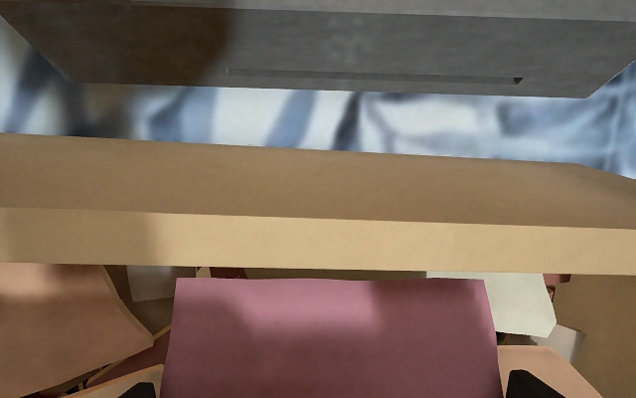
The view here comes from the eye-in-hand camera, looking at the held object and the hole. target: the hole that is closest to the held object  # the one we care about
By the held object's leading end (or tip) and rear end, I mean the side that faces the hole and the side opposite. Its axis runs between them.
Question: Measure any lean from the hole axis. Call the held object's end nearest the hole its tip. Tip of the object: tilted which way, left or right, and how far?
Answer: 2° to the left

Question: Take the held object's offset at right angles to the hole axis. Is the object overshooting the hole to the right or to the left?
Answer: left

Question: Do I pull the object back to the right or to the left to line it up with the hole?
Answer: right

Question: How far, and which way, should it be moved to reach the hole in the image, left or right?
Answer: 9.8 mm right

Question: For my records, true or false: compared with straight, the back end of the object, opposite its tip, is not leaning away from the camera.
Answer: True

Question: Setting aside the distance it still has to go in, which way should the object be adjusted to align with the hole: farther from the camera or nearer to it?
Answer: Nearer

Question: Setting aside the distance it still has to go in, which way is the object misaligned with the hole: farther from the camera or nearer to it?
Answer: Farther
